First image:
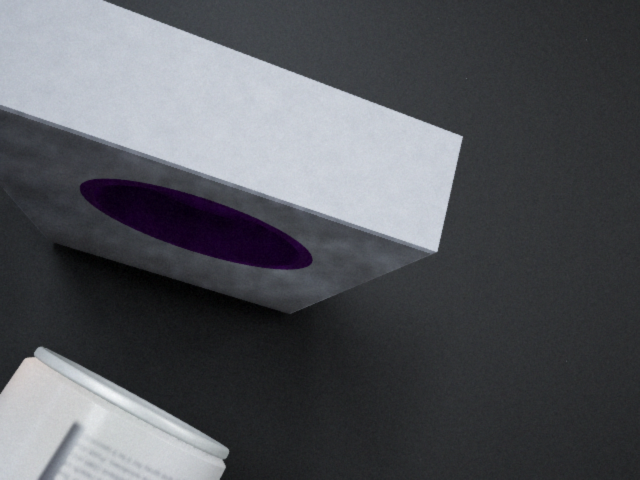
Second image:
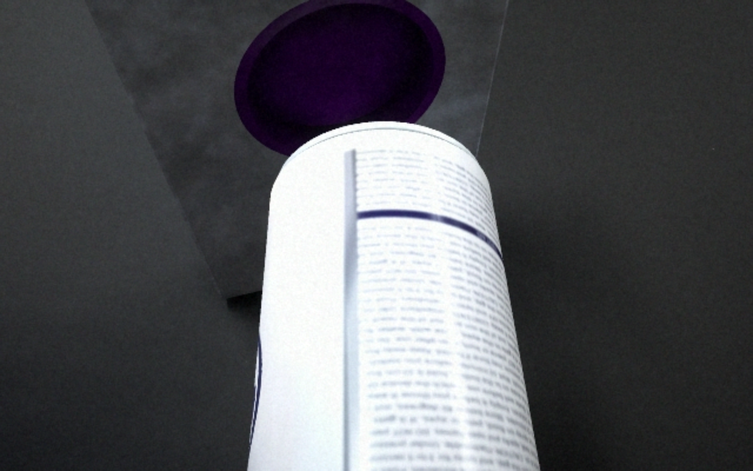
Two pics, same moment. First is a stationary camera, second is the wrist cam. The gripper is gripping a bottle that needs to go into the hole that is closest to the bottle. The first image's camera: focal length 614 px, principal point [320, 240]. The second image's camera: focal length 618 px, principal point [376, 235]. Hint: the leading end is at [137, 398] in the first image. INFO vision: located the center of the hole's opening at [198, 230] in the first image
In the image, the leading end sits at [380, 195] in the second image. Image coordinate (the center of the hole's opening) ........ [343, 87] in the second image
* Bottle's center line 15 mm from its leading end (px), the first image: [105, 450]
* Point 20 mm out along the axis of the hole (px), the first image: [177, 293]
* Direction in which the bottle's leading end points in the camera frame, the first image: [0.46, -0.83, 0.32]
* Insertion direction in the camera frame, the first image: [0.26, -0.93, 0.26]
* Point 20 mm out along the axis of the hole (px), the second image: [358, 130]
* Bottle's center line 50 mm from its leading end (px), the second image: [387, 363]
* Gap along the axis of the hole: 51.0 mm
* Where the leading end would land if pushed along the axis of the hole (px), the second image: [338, 73]
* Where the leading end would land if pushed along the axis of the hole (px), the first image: [195, 224]
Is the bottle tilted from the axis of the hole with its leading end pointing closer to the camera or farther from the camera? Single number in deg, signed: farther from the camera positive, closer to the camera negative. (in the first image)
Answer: +2
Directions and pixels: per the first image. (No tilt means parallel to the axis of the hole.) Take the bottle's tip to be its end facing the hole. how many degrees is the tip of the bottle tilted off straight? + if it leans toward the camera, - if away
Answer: -2°
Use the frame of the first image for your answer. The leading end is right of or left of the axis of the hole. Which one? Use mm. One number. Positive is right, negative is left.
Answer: -1.5
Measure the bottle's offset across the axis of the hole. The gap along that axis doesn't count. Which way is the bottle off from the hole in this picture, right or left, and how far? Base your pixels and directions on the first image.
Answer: Left, 1.5 mm
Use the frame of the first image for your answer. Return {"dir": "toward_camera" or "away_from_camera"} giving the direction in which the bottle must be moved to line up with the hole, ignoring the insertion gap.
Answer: {"dir": "away_from_camera"}
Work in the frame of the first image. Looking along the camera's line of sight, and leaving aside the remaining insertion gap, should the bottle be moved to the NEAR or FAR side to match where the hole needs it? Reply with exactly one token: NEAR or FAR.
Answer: FAR
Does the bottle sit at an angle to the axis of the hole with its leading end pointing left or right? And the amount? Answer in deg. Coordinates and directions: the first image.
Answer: Right, 13°
